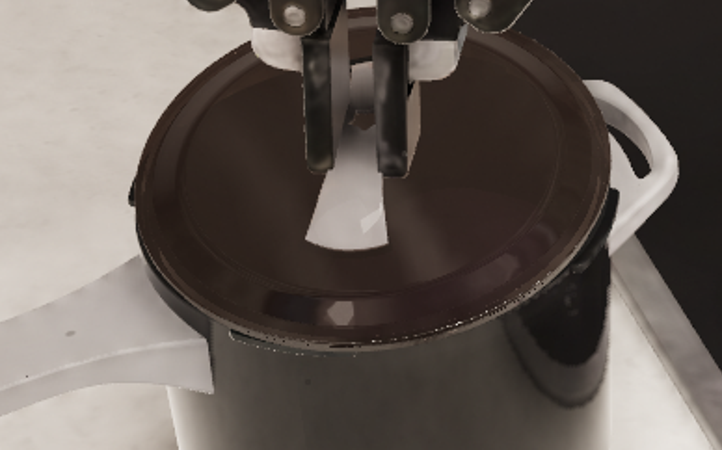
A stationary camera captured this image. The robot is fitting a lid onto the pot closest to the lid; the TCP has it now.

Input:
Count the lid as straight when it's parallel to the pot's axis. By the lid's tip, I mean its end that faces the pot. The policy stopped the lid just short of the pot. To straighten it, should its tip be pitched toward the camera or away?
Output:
Its tip should be pitched toward the camera.
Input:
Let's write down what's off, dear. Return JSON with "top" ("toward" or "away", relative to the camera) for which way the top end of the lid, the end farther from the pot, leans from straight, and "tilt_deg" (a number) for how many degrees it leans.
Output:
{"top": "toward", "tilt_deg": 7.3}
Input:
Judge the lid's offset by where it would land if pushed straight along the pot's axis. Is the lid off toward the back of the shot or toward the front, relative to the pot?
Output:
Toward the front
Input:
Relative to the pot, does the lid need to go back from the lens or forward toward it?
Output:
Back from the lens, 8.4 mm.
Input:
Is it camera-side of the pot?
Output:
Yes.
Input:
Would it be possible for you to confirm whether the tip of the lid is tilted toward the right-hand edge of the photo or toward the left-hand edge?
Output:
It is tilted toward the right-hand edge.
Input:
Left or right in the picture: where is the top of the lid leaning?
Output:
Left
